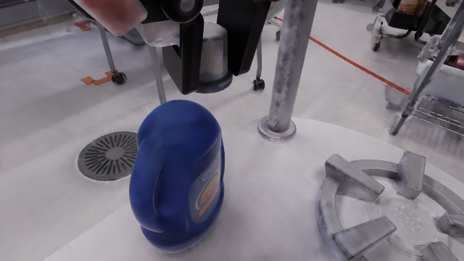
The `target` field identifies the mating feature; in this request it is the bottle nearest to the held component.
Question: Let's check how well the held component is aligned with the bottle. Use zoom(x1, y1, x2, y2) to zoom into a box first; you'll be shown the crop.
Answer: zoom(100, 0, 300, 200)
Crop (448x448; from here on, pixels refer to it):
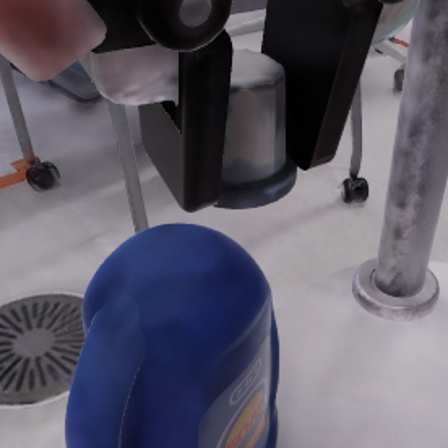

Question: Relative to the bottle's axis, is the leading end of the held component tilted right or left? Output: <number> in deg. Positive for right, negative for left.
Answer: 0

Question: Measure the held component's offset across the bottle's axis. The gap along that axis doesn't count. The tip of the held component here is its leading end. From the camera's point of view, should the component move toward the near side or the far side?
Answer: Toward the far side.

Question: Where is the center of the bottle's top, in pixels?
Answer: (172, 249)

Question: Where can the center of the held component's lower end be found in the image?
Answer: (236, 176)

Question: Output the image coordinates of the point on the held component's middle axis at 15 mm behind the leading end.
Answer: (235, 110)

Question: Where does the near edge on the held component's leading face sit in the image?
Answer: (241, 210)

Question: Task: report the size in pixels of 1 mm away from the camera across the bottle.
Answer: 2.4

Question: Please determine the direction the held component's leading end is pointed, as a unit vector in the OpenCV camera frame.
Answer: [-0.06, 0.74, 0.68]

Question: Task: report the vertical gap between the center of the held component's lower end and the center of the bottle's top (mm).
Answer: 23

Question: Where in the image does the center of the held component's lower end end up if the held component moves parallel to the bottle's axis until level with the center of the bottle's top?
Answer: (238, 260)

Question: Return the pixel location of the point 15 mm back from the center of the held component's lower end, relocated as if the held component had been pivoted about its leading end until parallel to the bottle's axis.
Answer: (234, 109)
